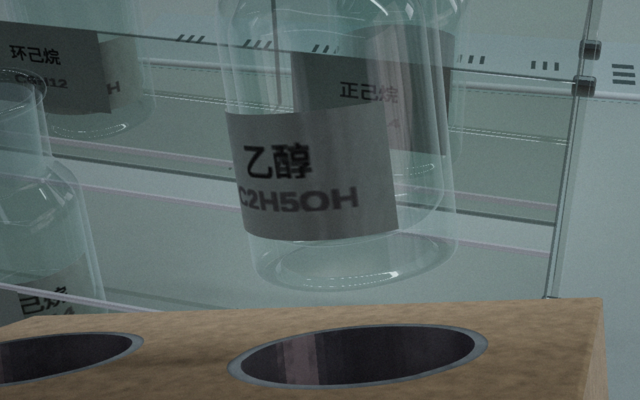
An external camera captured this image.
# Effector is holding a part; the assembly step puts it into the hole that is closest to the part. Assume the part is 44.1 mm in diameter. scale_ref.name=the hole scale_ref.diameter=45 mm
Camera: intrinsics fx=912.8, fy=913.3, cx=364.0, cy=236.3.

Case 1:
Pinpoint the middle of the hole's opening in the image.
(358, 351)
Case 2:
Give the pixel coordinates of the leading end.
(357, 260)
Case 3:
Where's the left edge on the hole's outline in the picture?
(241, 362)
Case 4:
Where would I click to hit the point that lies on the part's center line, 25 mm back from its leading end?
(342, 143)
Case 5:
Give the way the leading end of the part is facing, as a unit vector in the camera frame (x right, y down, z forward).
[0.12, 0.96, 0.26]
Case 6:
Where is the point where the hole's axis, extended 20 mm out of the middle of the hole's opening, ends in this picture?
(349, 249)
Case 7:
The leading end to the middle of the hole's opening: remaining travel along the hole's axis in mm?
15 mm
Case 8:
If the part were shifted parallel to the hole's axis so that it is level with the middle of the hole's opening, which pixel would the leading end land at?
(363, 331)
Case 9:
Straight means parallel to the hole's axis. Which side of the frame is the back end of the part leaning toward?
Left
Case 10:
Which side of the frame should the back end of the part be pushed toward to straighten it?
Right
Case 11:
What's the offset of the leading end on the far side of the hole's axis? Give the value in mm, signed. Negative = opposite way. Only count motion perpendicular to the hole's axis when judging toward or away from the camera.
18
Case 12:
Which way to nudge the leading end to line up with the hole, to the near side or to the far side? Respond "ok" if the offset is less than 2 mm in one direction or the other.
near side
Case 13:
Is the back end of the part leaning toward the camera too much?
Yes
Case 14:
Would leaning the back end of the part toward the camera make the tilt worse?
Yes
